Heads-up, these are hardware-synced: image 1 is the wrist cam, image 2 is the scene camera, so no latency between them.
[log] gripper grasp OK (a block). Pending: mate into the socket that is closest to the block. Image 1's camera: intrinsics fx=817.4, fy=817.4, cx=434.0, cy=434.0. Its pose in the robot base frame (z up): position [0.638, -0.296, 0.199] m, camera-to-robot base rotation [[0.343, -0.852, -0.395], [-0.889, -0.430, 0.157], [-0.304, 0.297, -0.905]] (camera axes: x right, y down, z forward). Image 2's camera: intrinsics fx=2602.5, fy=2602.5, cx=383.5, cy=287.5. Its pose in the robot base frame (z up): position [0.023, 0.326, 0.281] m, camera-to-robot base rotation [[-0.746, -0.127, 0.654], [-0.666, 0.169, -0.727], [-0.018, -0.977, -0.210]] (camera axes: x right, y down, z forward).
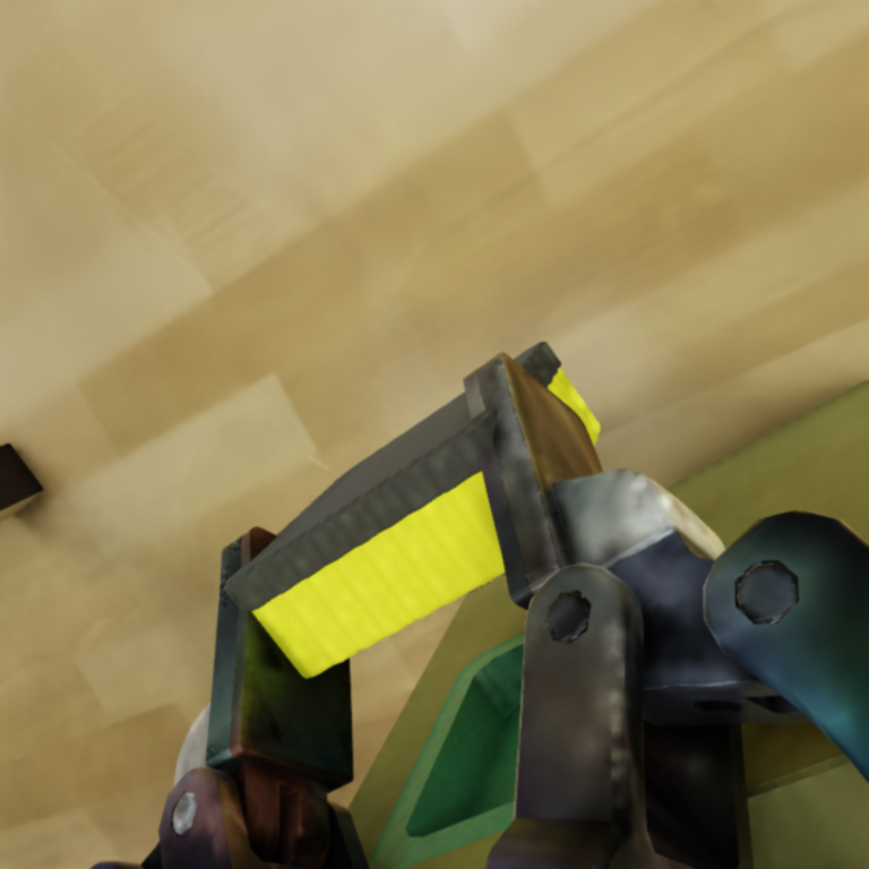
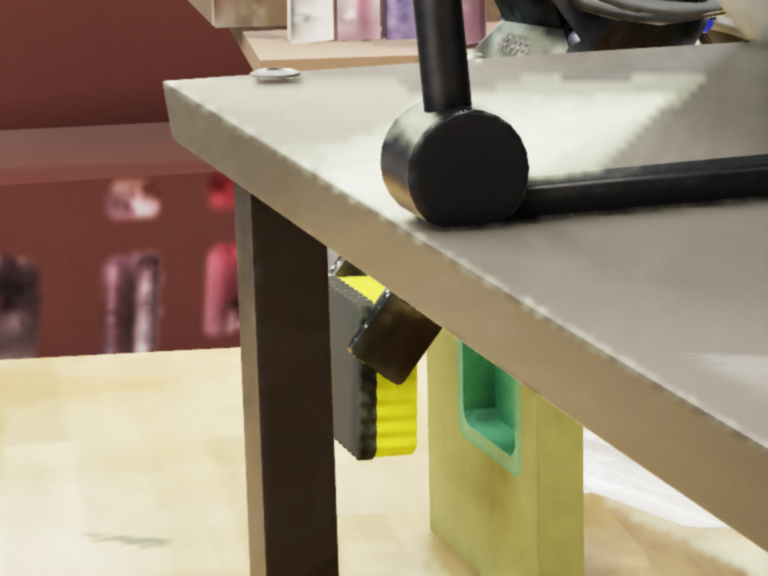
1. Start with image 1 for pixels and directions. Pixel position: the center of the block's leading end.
[462, 545]

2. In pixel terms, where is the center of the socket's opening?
[561, 689]

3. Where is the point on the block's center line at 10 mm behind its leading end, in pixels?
[427, 497]

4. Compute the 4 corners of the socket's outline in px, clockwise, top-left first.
[478, 665], [698, 557], [696, 728], [396, 847]

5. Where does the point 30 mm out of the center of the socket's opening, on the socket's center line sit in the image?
[461, 549]

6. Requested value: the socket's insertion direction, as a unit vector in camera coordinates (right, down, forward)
[0.58, 0.81, 0.07]

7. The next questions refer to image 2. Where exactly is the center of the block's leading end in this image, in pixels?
[395, 363]

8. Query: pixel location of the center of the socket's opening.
[487, 362]

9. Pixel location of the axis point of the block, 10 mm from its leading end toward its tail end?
[365, 365]

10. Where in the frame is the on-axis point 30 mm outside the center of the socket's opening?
[399, 370]

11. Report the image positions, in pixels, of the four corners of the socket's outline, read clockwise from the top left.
[461, 270], [513, 300], [515, 459], [463, 420]

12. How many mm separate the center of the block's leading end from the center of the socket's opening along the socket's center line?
31.1 mm

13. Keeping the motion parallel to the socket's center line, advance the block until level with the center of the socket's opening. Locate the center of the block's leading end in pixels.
[485, 355]

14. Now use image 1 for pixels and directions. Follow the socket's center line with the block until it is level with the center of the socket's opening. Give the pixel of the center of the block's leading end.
[567, 692]

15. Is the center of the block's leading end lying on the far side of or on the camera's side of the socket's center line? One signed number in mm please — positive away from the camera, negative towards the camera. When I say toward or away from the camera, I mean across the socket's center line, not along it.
-2.7

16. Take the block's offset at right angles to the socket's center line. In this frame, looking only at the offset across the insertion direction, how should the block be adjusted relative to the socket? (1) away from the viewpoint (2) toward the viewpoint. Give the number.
1

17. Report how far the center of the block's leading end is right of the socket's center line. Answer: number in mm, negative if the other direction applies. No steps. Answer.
0.5

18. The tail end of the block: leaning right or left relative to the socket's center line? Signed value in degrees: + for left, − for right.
1

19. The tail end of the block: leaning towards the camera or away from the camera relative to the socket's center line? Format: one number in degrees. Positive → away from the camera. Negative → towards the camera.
-1

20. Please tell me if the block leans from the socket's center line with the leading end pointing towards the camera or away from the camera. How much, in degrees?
1 degree away
